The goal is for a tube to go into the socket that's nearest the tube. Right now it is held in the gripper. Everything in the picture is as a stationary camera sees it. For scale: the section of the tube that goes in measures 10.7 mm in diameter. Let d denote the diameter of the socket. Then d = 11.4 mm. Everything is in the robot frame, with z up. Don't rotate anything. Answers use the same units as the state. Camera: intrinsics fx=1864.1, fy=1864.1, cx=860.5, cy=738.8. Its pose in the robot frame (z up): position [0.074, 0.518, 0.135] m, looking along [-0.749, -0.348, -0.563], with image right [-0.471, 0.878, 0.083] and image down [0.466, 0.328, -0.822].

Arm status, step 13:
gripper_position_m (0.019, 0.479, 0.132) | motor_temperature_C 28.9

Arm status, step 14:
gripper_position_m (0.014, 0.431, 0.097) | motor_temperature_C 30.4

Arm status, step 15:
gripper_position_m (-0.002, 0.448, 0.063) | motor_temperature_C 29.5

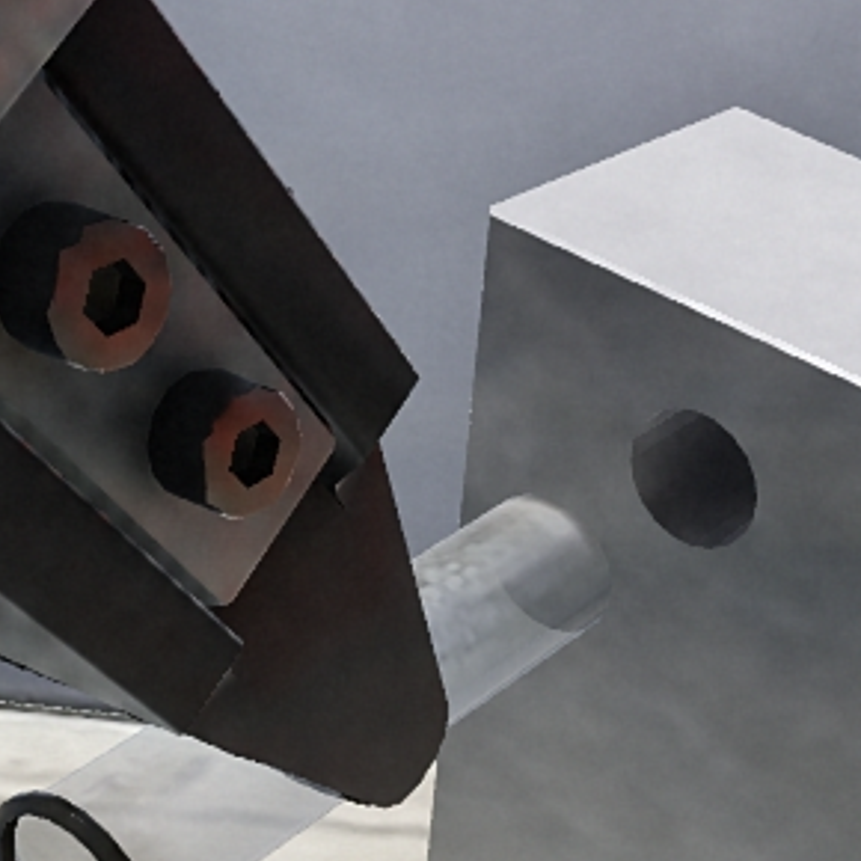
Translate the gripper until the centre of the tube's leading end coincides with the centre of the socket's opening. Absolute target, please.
(-0.017, 0.451, 0.064)
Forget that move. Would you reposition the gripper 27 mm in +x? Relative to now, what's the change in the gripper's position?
(0.027, 0.000, 0.000)
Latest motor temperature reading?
29.5 C
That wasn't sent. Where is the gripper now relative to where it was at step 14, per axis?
(-0.016, 0.017, -0.034)
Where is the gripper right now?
(-0.002, 0.448, 0.063)
